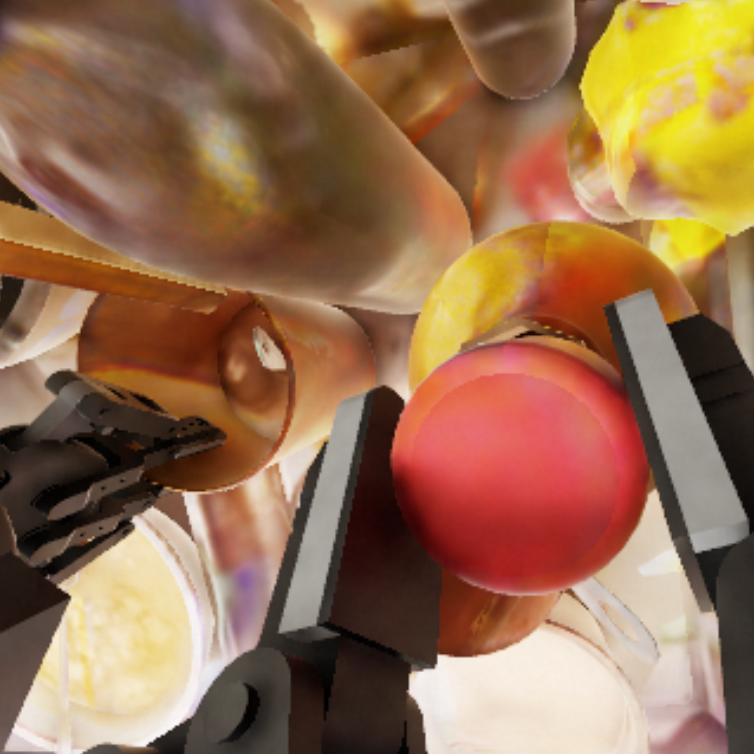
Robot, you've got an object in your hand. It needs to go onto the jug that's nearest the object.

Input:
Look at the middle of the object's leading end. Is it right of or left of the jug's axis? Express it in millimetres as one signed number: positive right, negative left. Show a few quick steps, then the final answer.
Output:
Leading end at (539, 439), jug at (522, 402)
Gap along the axis ≈ 4.2 mm
Pushed straight on, it lands at (542, 435)
Its miss has a component of 19.9 px right
Scale that way ≈ 5.45 px/mm
Offset = 19.9 / 5.45 = 3.7 mm
So: 3.7
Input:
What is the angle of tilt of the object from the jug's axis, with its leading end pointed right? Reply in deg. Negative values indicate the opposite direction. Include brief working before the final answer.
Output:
Leading end at (539, 439)
20 mm back along its center line: (515, 474)
If it were straight, that would be at (521, 468)
The difference has a component of 5.4 px left
At about 7.37 px/mm, that's 5.4 / 7.37 = 0.7 mm
Its back end leans asin(0.7 / 20) = 2° that way, so its leading end points right
So: 2
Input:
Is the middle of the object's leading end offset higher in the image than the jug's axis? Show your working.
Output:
Leading end at (539, 439), jug at (522, 402)
Gap along the axis ≈ 4.2 mm
Pushed straight on, it lands at (542, 435)
Its miss has a component of 33.0 px down in the image
Scale that way ≈ 5.43 px/mm
Offset = 33.0 / 5.43 = 6.1 mm
So: no
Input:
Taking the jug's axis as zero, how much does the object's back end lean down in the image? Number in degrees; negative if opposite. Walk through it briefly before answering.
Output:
Leading end at (539, 439)
20 mm back along its center line: (515, 474)
If it were straight, that would be at (521, 468)
The difference has a component of 6.4 px down in the image
At about 7.26 px/mm, that's 6.4 / 7.26 = 0.9 mm
Its back end leans asin(0.9 / 20) = 3° that way, so its leading end points up in the image
So: 3
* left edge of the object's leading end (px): (440, 436)
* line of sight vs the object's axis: 16 degrees
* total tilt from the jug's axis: 3 degrees
